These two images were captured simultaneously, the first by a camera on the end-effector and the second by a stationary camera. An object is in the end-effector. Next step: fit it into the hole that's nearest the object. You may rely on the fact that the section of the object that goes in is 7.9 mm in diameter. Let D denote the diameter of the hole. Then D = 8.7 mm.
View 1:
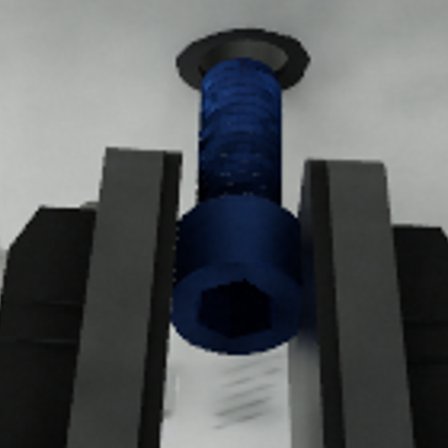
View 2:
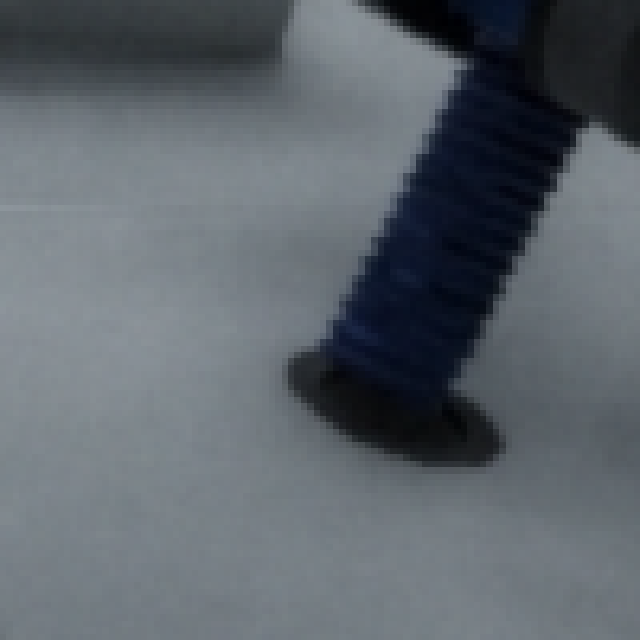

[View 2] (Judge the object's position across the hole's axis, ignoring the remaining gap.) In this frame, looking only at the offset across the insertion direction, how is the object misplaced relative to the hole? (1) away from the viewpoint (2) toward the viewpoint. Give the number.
2
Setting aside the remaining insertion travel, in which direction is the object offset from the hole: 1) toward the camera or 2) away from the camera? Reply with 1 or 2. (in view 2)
1
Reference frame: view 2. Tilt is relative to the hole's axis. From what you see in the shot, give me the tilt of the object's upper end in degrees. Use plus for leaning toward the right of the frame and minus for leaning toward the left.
5.4°
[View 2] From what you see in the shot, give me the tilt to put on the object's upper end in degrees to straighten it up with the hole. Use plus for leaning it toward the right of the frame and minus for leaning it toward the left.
-5.4°
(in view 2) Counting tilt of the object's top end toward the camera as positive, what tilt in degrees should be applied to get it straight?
14.7°
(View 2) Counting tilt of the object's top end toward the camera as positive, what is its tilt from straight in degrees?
-14.7°
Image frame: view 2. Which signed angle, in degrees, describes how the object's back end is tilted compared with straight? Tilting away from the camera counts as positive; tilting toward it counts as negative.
+14.7°
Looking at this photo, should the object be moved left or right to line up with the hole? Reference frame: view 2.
It should be moved right.
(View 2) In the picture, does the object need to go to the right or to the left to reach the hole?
It needs to go to the right.
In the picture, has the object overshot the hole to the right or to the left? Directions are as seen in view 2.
It has overshot to the left.
